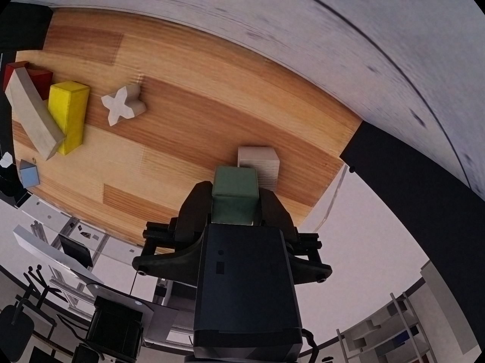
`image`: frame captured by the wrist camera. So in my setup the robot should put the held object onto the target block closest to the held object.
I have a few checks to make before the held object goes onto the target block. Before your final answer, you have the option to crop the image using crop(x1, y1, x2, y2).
crop(130, 130, 280, 280)
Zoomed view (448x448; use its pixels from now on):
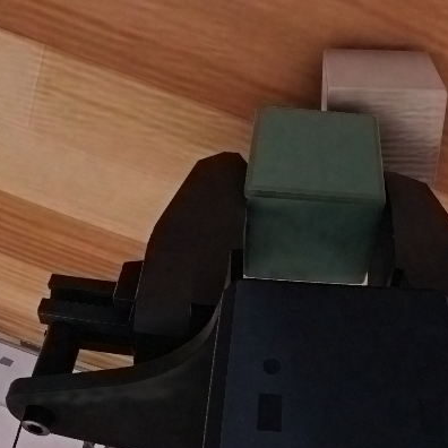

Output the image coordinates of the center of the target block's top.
[384, 142]

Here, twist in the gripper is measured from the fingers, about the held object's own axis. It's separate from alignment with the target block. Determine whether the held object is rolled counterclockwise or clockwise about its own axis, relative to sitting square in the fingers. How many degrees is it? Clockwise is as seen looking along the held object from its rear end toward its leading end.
Counterclockwise, 1°

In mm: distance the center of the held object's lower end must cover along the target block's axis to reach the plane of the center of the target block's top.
3.1 mm

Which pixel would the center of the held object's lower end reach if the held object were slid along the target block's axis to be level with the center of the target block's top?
[311, 148]

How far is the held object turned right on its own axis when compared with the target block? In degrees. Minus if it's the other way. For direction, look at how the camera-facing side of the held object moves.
4

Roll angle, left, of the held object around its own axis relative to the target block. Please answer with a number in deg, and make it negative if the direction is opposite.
-4

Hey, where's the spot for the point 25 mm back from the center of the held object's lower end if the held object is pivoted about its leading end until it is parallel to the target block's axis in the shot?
[313, 213]

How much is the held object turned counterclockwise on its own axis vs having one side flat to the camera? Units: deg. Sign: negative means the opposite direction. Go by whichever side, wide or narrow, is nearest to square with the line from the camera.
-4

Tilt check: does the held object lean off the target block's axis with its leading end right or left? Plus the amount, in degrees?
Right, 3°

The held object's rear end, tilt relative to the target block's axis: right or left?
Left

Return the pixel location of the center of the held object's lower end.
[311, 154]

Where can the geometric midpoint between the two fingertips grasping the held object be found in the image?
[309, 197]

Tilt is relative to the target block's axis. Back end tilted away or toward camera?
away

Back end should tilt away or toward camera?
toward

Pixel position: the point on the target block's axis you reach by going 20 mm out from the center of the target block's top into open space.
[394, 185]
